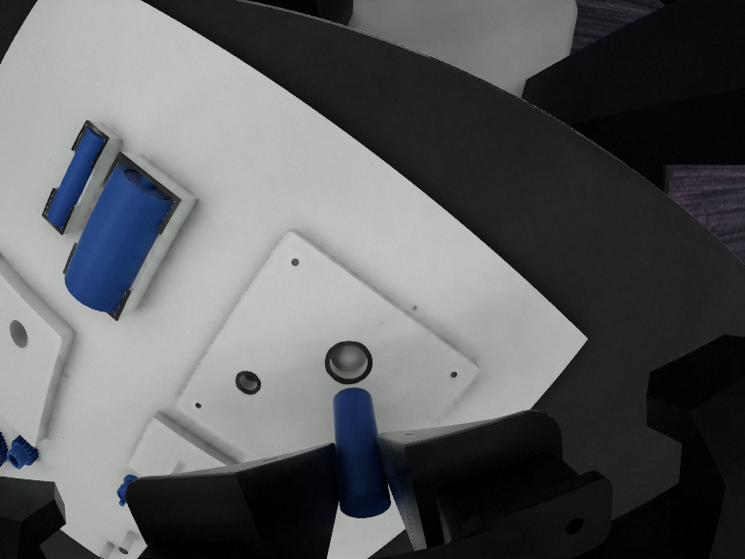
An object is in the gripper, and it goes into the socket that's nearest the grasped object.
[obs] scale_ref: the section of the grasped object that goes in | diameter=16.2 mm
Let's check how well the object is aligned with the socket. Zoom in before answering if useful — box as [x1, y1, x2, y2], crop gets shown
[190, 279, 470, 559]
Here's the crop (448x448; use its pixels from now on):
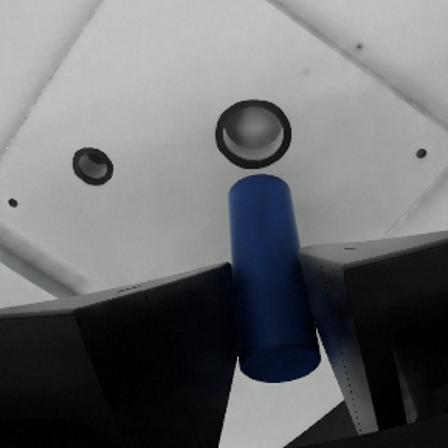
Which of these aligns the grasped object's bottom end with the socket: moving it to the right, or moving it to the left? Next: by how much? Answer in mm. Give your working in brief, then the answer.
Leading end at (259, 195), socket at (253, 134)
Gap along the axis ≈ 24.1 mm
Pushed straight in, it lands at (257, 153)
Its miss has a component of 4.1 px to the right
Scale that way ≈ 3.49 px/mm
Offset = 4.1 / 3.49 = 1.2 mm
So: 1.2 mm left
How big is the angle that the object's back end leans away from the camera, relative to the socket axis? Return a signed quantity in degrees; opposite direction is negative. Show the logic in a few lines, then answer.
If it were straight, the object would be seen about 31° from end-on
It's seen about 45° from end-on
Its back end leans 45 - 31 = 14° further from the camera, so its leading end points nearer to the camera
So: +14
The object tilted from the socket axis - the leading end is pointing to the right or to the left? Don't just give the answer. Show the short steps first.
Leading end at (259, 195)
30 mm back along its center line: (271, 289)
If it were straight, that would be at (262, 267)
The difference has a component of 8.5 px to the right
At about 4.69 px/mm, that's 8.5 / 4.69 = 1.8 mm
Its back end leans asin(1.8 / 30) = 3° that way, so its leading end points to the left
So: Left
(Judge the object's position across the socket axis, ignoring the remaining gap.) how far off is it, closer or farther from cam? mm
farther, 6.1 mm
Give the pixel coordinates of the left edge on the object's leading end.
(227, 197)
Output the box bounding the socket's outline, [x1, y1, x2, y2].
[223, 106, 283, 161]
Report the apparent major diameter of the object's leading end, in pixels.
64
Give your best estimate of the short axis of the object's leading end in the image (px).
44
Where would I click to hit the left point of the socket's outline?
(223, 135)
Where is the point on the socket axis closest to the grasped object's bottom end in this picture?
(254, 175)
